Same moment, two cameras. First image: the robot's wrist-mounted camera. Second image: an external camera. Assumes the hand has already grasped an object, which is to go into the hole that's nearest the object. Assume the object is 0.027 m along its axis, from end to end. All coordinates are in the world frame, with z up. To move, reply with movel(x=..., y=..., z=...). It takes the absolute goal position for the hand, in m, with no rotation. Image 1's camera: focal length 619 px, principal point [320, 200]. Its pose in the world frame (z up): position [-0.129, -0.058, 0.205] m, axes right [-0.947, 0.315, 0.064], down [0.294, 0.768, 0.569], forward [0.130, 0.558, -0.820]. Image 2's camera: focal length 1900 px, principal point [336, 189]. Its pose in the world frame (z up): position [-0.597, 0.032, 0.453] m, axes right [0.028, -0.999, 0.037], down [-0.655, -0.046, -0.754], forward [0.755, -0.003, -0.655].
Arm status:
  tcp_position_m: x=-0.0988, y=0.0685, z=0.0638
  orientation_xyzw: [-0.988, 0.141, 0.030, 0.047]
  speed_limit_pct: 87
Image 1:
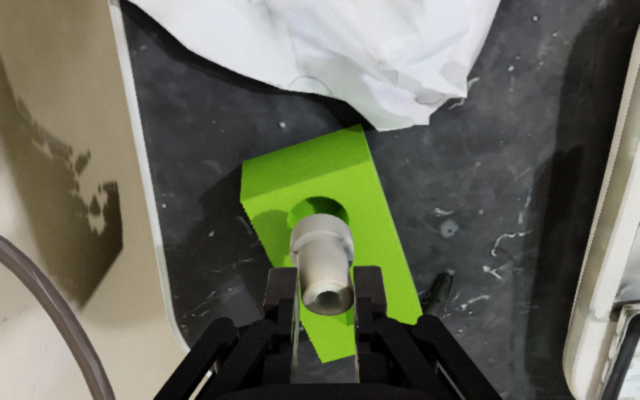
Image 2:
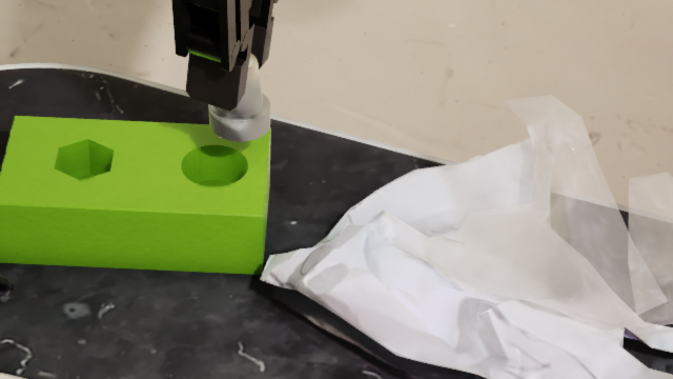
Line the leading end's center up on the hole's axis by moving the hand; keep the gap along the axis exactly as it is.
movel(x=-0.0959, y=0.0773, z=0.0638)
